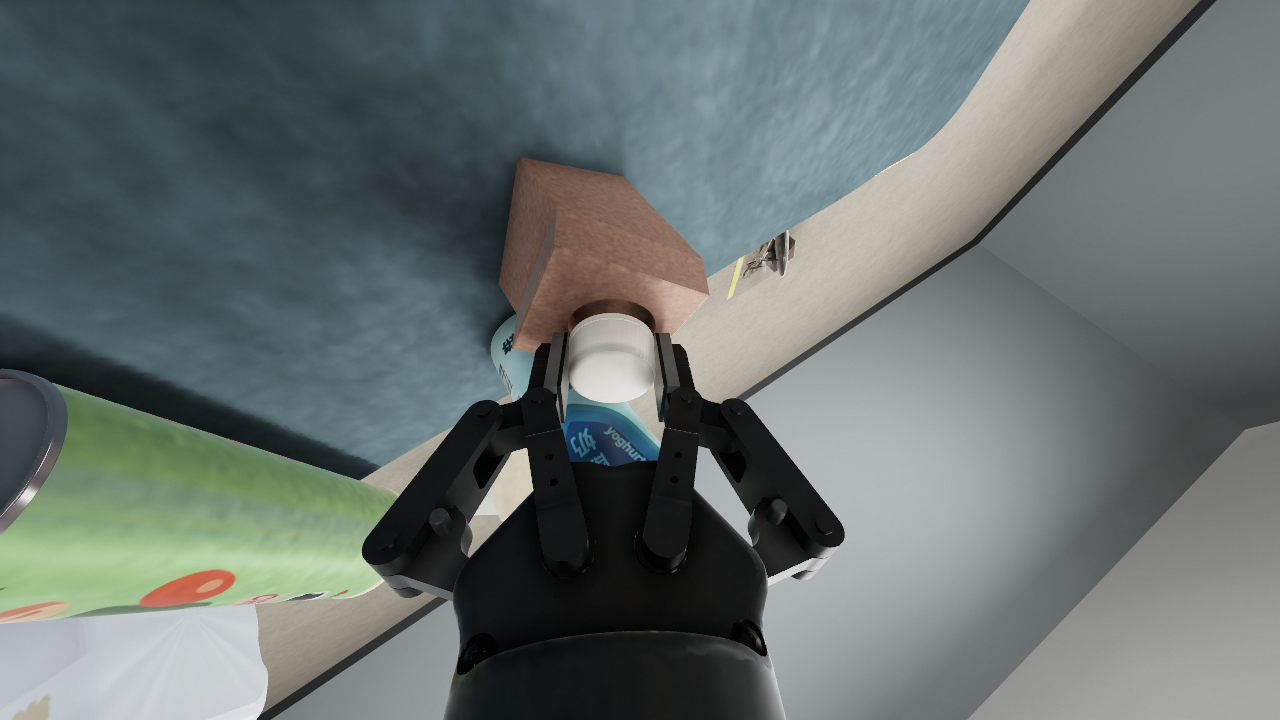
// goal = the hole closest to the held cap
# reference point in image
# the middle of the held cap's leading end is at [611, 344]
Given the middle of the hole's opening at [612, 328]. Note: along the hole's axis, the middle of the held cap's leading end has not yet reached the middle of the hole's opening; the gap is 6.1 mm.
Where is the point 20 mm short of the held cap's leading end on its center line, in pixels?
[612, 377]
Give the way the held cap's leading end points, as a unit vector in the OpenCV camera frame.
[-0.05, -0.76, 0.65]
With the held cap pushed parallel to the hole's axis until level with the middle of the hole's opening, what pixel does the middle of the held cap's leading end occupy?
[611, 333]
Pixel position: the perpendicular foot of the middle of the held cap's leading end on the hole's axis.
[612, 338]
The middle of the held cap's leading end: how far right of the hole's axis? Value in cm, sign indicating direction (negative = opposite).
-0.03
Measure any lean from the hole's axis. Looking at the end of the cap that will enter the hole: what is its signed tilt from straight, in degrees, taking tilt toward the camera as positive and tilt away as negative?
-7.7°
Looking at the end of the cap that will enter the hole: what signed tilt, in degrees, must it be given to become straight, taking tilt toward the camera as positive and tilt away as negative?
7.7°
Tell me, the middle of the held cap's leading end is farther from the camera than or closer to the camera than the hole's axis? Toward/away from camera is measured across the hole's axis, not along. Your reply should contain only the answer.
farther
